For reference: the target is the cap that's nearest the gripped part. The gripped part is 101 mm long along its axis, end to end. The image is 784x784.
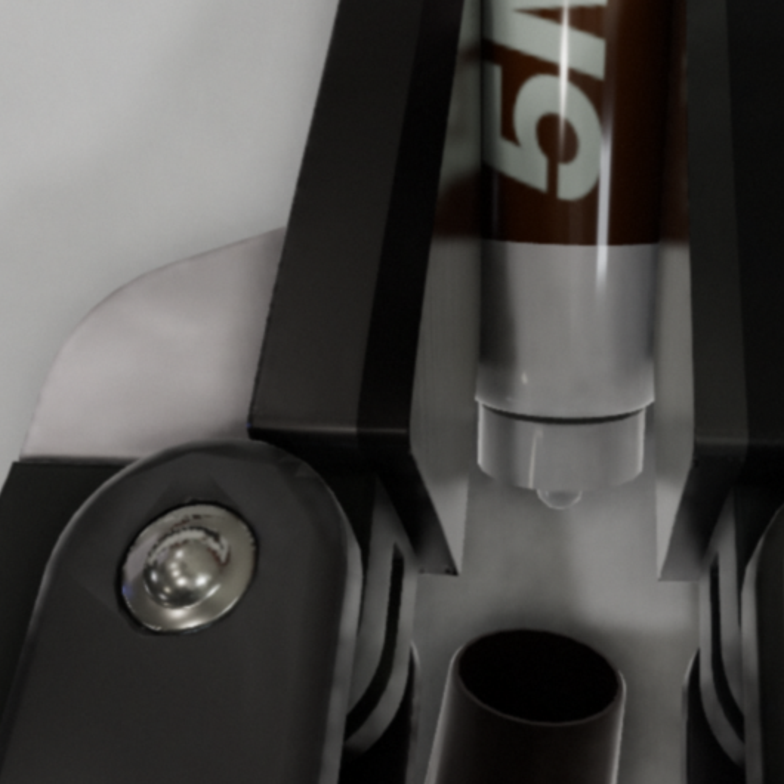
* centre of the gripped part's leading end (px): (559, 507)
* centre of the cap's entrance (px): (538, 672)
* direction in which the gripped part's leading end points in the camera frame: [-0.03, 0.97, 0.24]
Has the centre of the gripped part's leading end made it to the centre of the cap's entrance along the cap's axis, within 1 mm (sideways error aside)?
no
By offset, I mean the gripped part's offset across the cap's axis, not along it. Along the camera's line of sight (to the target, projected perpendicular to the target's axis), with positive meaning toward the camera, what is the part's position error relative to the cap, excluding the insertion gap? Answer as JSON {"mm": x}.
{"mm": 2}
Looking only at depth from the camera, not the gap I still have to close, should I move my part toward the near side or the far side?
Toward the far side.
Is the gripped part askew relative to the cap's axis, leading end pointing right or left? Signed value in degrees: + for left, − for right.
-7
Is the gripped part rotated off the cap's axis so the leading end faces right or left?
right
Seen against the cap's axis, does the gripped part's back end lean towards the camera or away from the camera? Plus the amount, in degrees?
0°
